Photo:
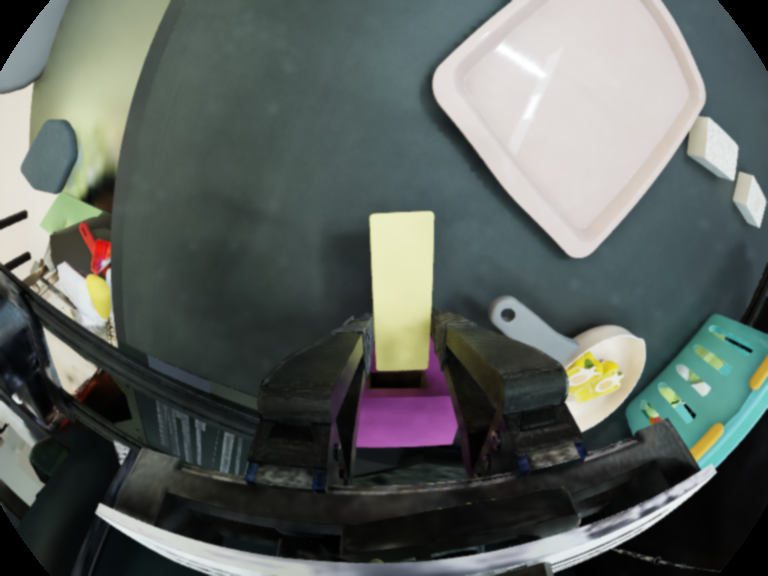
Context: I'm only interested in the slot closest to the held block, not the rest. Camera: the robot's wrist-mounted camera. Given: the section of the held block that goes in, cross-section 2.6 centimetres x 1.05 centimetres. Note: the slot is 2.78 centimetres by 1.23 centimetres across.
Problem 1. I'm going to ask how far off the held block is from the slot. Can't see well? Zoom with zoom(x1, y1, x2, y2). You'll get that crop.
zoom(290, 150, 570, 430)
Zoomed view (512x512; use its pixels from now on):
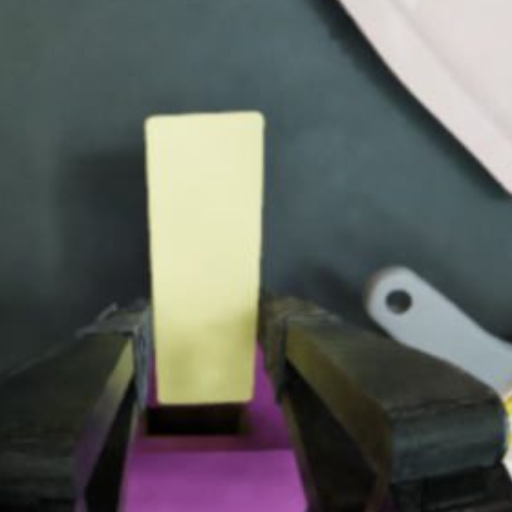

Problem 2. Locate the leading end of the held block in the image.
[204, 394]

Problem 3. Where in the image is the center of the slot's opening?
[195, 420]

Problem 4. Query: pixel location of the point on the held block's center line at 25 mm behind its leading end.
[204, 314]

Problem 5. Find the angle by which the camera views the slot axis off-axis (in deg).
47

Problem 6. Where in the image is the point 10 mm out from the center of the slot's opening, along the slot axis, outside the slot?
[197, 394]

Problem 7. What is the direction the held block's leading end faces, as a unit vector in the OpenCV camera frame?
[0.03, 0.94, 0.34]

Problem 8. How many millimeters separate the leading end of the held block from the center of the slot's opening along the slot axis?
8.7 mm

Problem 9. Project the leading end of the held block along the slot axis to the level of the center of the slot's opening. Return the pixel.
[202, 417]

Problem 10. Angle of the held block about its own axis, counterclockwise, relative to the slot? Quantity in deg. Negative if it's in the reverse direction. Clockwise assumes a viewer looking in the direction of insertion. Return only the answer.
-2

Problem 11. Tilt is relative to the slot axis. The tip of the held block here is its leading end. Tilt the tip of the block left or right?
Left

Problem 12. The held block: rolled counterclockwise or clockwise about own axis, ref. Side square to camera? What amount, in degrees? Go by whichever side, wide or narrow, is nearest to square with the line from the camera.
3° counterclockwise

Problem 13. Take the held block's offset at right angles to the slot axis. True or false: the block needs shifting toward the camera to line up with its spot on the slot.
True

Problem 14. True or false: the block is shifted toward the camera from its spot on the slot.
False

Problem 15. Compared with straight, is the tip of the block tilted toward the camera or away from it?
The tip is tilted 5° toward the camera.
